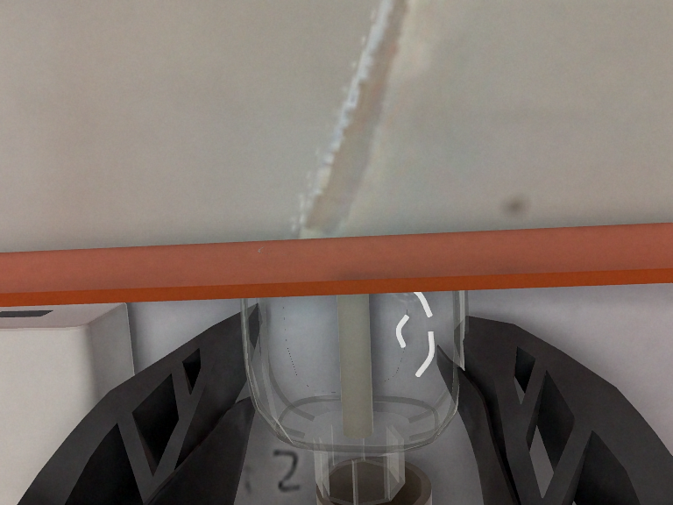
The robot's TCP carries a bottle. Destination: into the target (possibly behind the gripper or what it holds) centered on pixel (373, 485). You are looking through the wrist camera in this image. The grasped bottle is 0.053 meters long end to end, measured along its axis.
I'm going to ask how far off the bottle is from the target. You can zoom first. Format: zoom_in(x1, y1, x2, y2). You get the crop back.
zoom_in(180, 195, 490, 505)
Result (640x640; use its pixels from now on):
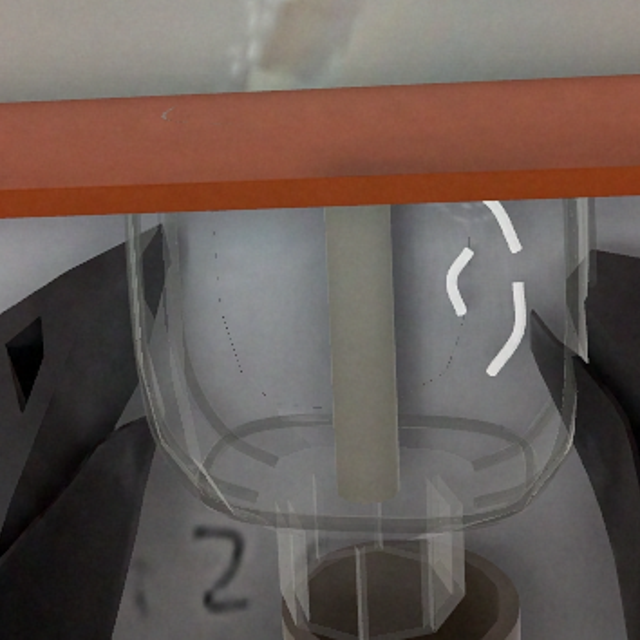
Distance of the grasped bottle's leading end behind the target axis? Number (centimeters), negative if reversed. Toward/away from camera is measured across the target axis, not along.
0.16
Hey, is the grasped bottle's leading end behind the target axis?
yes
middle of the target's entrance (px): (399, 600)
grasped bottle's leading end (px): (371, 591)
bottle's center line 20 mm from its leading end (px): (364, 415)
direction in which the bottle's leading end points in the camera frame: [0.04, 0.99, 0.16]
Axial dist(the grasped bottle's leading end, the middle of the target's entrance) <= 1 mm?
yes
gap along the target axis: 0.02 cm
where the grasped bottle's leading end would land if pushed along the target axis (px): (371, 593)
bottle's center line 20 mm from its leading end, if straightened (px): (364, 416)
